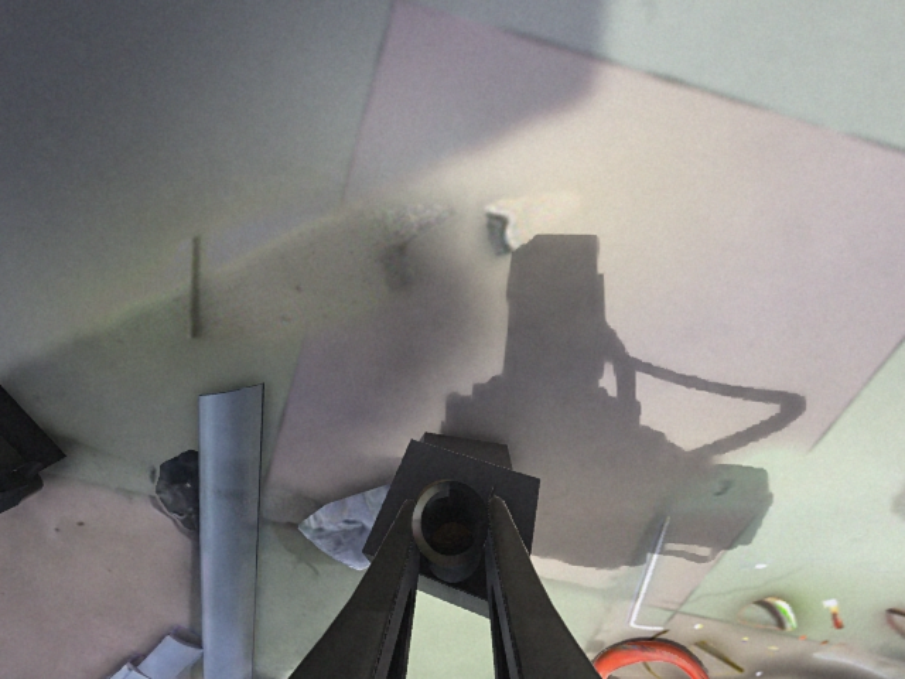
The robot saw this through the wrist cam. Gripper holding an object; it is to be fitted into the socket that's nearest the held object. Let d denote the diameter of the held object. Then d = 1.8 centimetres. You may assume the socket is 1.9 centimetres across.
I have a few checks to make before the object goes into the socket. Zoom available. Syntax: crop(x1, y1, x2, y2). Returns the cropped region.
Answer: crop(350, 459, 570, 679)
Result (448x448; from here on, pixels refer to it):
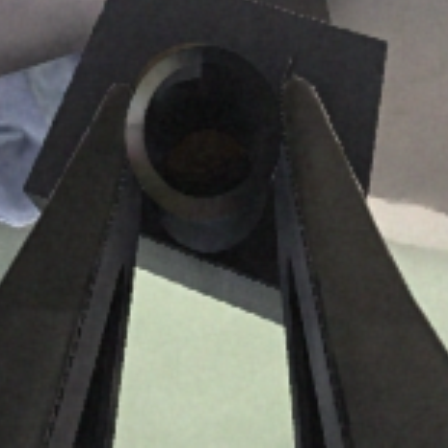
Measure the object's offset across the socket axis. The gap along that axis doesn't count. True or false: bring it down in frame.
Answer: False
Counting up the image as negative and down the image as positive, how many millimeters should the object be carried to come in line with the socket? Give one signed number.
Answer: -11 mm
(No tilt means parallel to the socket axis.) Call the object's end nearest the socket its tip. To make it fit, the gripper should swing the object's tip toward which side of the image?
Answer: Left
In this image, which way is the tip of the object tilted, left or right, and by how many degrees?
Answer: Right, 2 degrees
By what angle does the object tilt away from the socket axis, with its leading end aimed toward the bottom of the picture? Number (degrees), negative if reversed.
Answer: -3
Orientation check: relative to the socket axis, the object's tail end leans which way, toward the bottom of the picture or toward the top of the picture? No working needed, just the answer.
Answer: down
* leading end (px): (209, 180)
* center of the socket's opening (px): (192, 107)
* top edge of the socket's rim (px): (193, 50)
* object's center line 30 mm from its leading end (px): (204, 136)
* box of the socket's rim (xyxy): [135, 50, 248, 172]
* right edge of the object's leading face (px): (267, 180)
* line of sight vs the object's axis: 9 deg
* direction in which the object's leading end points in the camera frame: [0.02, 0.65, 0.76]
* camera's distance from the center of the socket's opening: 12.8 cm
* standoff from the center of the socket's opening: 2 mm
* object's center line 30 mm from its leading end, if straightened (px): (213, 121)
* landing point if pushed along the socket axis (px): (208, 183)
